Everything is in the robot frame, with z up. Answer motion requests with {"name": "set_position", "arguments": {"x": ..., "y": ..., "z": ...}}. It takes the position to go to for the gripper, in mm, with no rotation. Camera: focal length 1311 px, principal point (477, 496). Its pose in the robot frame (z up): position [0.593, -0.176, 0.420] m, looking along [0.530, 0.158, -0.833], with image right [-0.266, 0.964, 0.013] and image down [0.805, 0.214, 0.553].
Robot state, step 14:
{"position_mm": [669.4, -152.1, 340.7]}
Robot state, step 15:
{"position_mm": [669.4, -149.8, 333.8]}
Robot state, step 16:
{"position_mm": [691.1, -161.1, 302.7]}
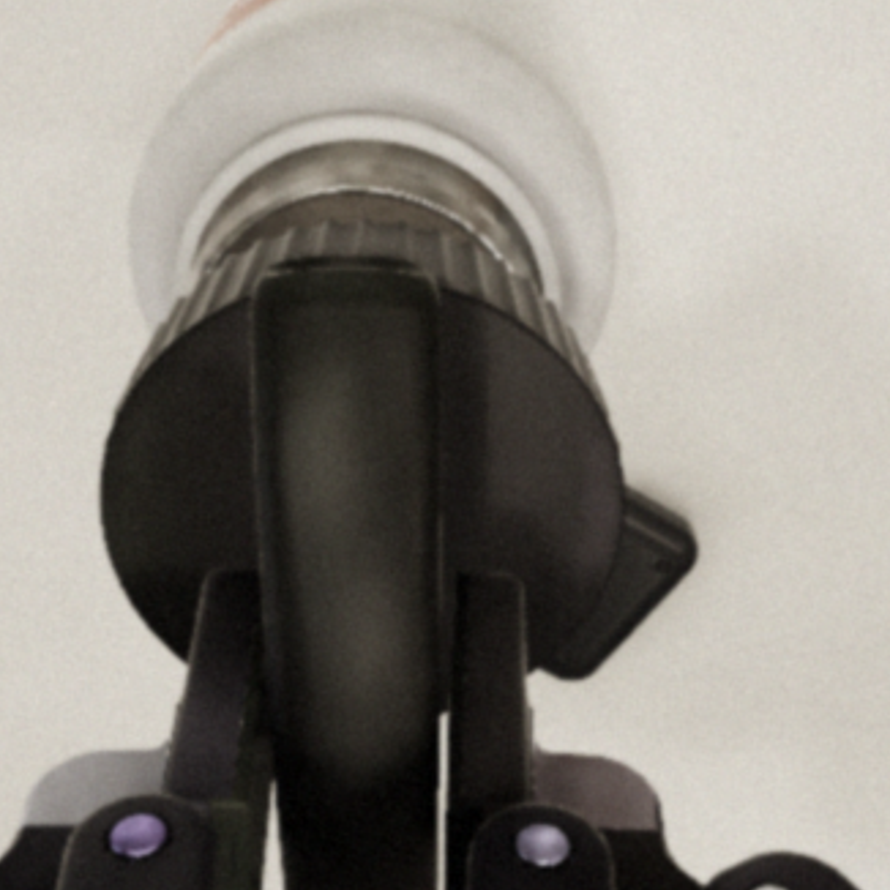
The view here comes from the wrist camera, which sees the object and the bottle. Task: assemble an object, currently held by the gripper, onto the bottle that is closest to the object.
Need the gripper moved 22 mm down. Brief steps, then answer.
Now at [691.1, -161.1, 302.7]
Move by [0.0, 0.0, -22.0]
x: 691.1 + 0.0 = 691.1
y: -161.1 + 0.0 = -161.1
z: 302.7 - 22.0 = 280.7
=> {"name": "set_position", "arguments": {"x": 691.1, "y": -161.1, "z": 280.7}}

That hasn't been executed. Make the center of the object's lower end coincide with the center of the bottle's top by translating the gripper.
{"name": "set_position", "arguments": {"x": 691.3, "y": -163.9, "z": 275.9}}

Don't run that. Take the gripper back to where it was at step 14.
{"name": "set_position", "arguments": {"x": 669.4, "y": -152.1, "z": 340.7}}
